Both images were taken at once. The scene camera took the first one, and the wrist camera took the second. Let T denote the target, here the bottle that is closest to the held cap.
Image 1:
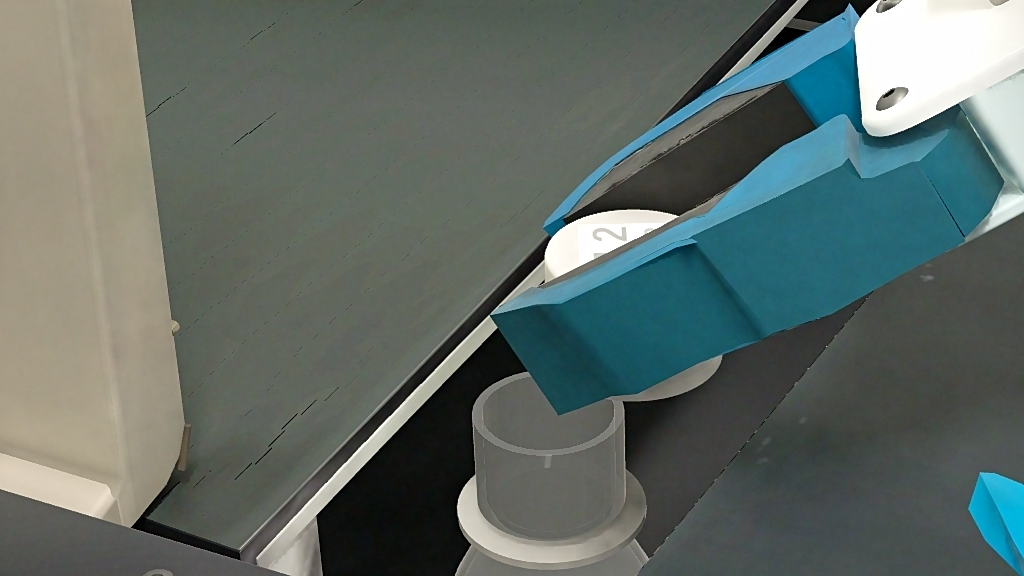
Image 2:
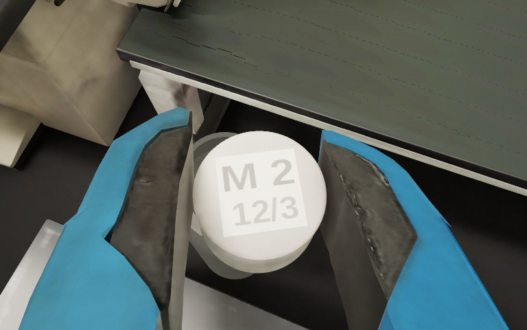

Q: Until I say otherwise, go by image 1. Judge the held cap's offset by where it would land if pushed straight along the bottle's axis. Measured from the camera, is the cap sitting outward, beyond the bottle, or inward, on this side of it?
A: Outward
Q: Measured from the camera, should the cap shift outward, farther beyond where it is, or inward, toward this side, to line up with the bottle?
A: Inward
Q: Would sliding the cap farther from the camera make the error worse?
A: Yes
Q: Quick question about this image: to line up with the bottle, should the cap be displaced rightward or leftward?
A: It should be displaced leftward.
